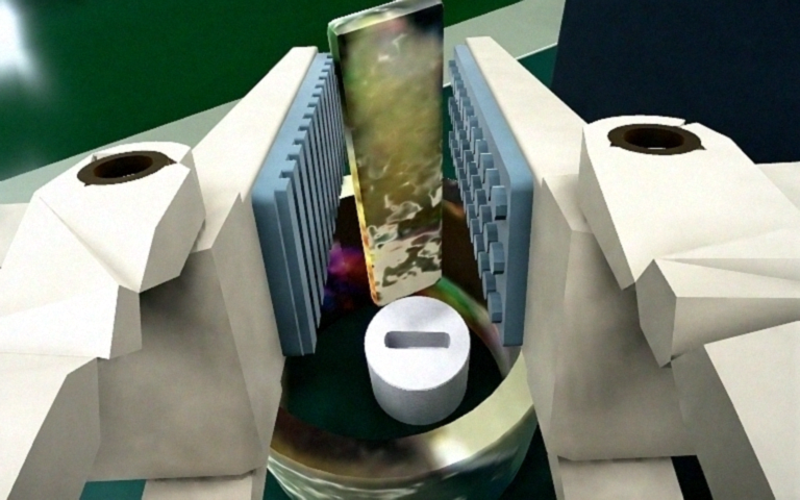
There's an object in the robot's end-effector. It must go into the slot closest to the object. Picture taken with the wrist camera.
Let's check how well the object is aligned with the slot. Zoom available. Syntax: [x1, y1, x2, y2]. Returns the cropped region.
[180, 80, 590, 490]
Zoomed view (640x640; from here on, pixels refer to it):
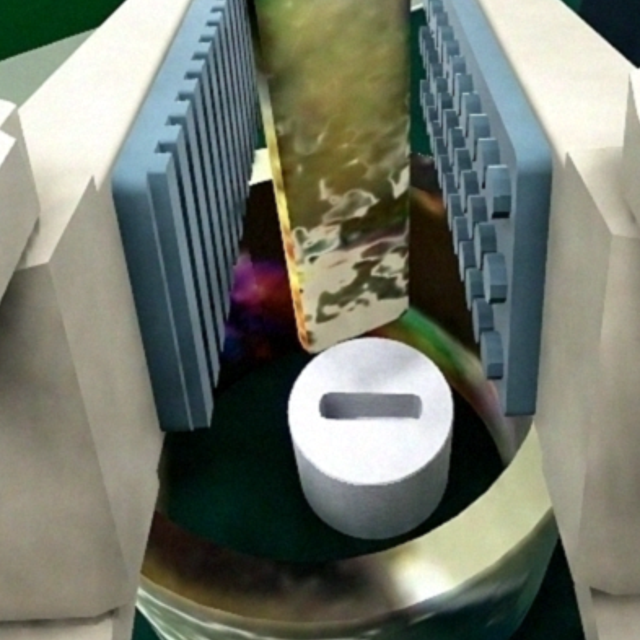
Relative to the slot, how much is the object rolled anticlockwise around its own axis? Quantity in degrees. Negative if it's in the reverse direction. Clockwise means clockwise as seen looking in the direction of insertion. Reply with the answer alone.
27
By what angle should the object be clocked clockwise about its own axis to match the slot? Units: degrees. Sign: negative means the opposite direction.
27
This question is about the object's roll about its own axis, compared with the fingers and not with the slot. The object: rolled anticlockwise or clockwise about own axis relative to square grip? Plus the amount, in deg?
anticlockwise, 23°
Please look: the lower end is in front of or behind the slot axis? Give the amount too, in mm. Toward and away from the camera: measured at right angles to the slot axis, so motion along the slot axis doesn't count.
in front, 0.5 mm
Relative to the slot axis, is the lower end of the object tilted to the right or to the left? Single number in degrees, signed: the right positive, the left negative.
0
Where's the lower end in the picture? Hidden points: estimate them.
(354,327)
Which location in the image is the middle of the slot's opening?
(370,406)
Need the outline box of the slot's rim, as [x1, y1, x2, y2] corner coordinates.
[318, 392, 422, 420]
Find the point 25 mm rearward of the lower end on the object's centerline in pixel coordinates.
(347,236)
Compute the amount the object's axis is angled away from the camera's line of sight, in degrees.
33°
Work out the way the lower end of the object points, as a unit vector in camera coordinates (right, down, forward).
[0.05, 0.60, 0.80]
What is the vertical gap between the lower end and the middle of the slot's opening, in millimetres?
29.2 mm
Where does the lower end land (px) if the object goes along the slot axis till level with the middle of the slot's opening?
(360,409)
